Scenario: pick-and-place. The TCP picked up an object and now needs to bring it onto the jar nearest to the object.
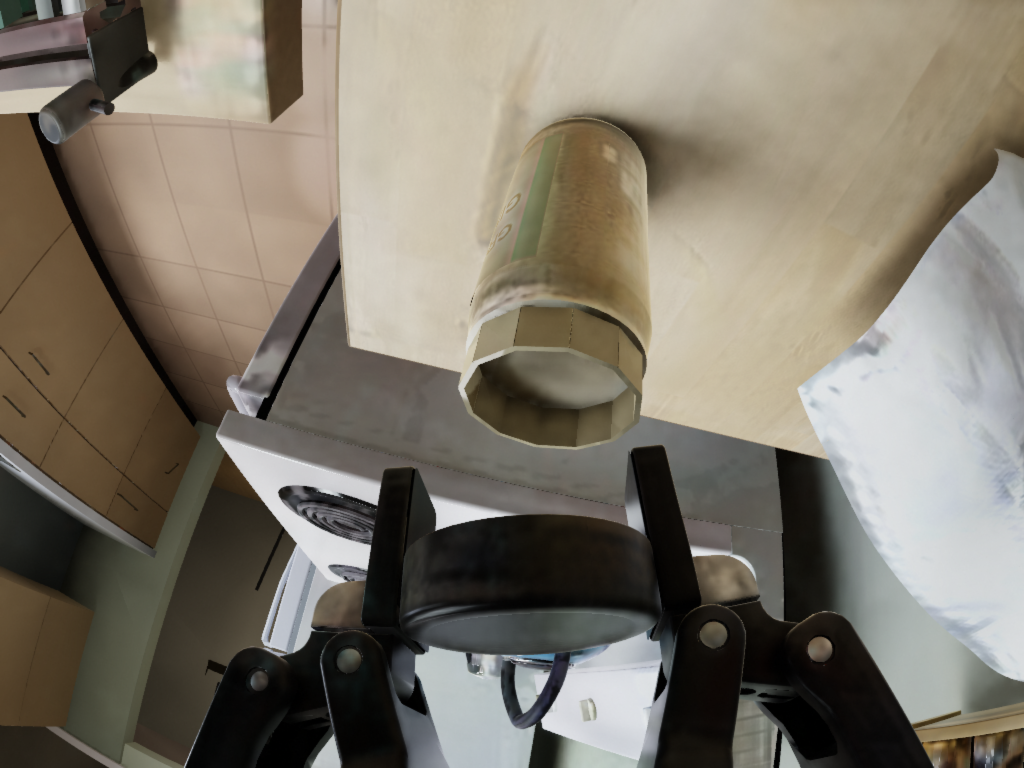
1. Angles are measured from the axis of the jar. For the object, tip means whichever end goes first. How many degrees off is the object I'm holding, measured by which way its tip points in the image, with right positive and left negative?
-10.2°
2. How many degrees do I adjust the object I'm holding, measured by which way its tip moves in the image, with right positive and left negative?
10.2°
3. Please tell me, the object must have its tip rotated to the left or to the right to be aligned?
To the right.
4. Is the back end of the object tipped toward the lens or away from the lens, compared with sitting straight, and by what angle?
Toward the lens, 6.3°
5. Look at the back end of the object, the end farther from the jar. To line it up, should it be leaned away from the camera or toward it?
Away
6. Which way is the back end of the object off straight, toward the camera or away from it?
Toward the camera, by 6.3°.
